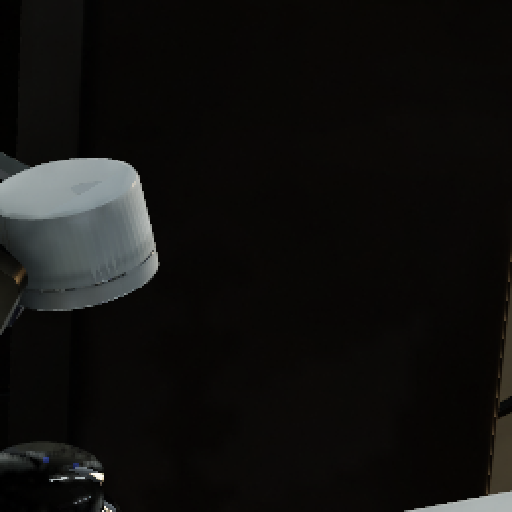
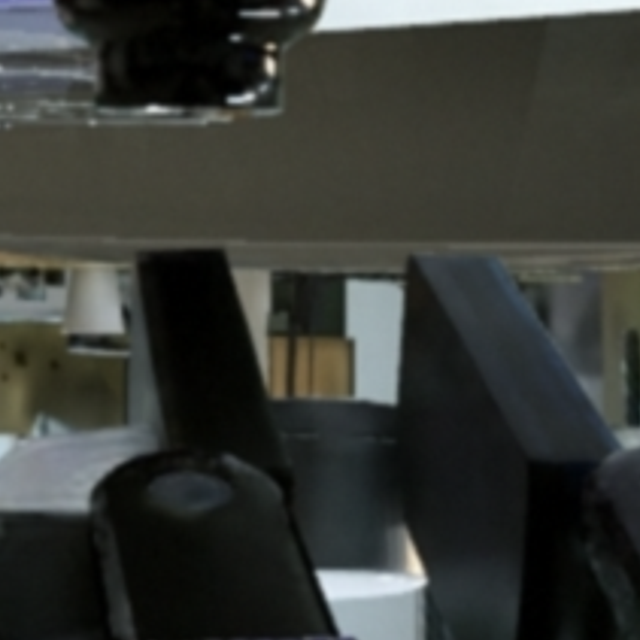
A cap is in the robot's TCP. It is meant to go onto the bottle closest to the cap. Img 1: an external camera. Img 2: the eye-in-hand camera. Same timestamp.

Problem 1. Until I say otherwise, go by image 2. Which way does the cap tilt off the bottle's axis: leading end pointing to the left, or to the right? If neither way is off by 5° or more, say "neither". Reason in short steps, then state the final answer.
Leading end at [292, 420]
10 mm back along its center line: [298, 540]
If it were straight, that would be at [292, 540]
The difference has a component of 4.8 px to the right
At about 12.06 px/mm, that's 4.8 / 12.06 = 0.4 mm
Its back end leans asin(0.4 / 10) = 2° that way, so its leading end points to the left
Answer: neither
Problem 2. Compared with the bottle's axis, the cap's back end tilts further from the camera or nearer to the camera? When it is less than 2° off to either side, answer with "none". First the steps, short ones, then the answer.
If it were straight, the cap would be seen about 94° from end-on
It's seen about 80° from end-on
Its back end leans 94 - 80 = 14° nearer to the camera, so its leading end points further from the camera
Answer: nearer
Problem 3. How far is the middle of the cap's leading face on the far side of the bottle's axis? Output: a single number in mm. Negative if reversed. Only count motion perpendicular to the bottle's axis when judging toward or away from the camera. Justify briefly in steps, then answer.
Image 2: leading end at [292, 420], bottle at [188, 110]
Image 1: leading end at [81, 277], bottle at [46, 470]
Let g be the gap along the axis, d the offset away from image 2's camera, and s the offset to the right in image 2
s ≈ 8.9 mm
In image 2 it looks 26.2 mm out along the axis: 1.0 g + 0.08 d = 26.2
In image 1 it looks 3.9 mm across the axis (right is positive): 0.99 d + 0.14 s = 3.9
Solving: g = 26.0 mm, d = 2.7 mm
Answer: 2.7
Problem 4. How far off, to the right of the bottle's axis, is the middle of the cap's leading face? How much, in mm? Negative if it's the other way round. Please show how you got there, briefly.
Leading end at [292, 420], bottle at [188, 110]
Gap along the axis ≈ 26.1 mm
Pushed straight on, it lands at [292, 113]
Its miss has a component of 103.9 px to the right
Scale that way ≈ 11.73 px/mm
Offset = 103.9 / 11.73 = 8.9 mm
Answer: 8.9
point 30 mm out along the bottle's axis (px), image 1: [52, 279]
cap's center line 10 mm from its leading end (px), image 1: [67, 211]
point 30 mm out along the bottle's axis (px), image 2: [186, 467]
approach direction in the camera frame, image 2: [0.01, -0.99, 0.11]
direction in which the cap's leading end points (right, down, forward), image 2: [0.00, -0.94, 0.35]
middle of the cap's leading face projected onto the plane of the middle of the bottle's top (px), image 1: [75, 441]
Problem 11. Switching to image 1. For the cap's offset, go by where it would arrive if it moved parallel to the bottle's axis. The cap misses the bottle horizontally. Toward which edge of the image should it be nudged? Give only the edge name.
left
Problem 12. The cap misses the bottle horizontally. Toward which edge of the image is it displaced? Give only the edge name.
right
